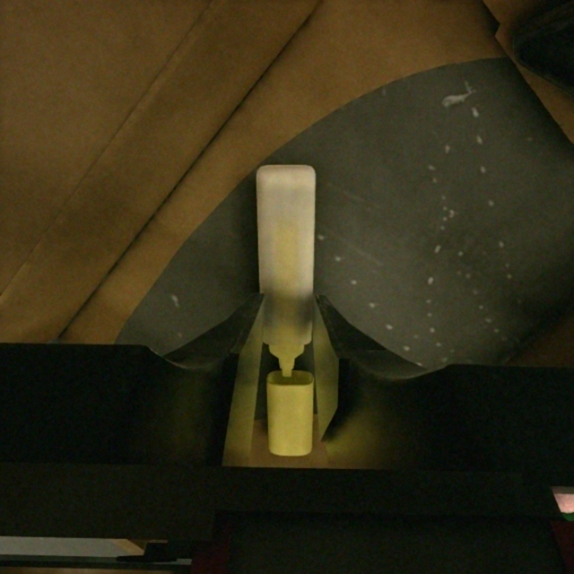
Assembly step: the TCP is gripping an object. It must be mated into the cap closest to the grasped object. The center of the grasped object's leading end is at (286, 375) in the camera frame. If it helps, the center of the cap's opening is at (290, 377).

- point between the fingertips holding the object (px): (286, 291)
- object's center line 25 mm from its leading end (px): (286, 333)
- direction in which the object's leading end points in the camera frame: [0.00, 0.92, 0.40]
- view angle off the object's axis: 51°
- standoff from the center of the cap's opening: 2.2 mm
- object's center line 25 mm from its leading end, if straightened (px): (286, 329)
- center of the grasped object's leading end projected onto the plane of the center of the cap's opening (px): (286, 379)
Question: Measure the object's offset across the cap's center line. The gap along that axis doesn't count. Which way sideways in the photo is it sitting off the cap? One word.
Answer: left
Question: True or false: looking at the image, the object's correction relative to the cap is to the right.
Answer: True
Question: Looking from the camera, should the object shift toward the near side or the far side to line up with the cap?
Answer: Far side
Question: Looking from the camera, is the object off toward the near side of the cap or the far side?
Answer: Near side
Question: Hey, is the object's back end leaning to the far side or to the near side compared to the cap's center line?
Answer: near side
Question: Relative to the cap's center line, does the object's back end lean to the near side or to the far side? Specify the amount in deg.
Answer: 9° to the near side
